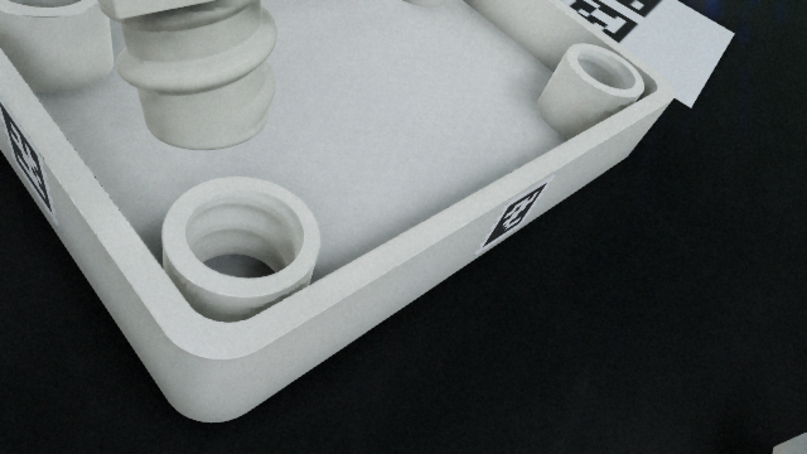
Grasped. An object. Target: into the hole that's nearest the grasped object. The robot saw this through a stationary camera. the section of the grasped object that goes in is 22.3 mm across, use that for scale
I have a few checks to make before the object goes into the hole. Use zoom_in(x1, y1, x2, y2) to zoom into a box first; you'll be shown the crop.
zoom_in(0, 20, 430, 450)
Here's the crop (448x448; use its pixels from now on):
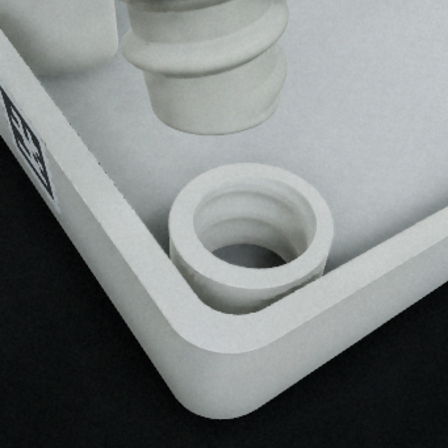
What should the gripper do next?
Swing the object's upper end 10° right and 9° toward the camera, pivoting on its leading end. Move the object 0.84 cm right and 0.06 cm away from the camera. Then guide it straight in.
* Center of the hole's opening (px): (256, 219)
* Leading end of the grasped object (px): (218, 103)
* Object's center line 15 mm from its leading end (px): (204, 15)
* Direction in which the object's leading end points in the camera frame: [-0.09, 0.74, 0.67]
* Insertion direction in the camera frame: [-0.28, 0.62, 0.73]
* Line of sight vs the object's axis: 59°
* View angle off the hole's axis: 39°
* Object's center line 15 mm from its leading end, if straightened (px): (222, 25)
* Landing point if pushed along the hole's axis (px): (213, 218)
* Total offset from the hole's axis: 0.84 cm
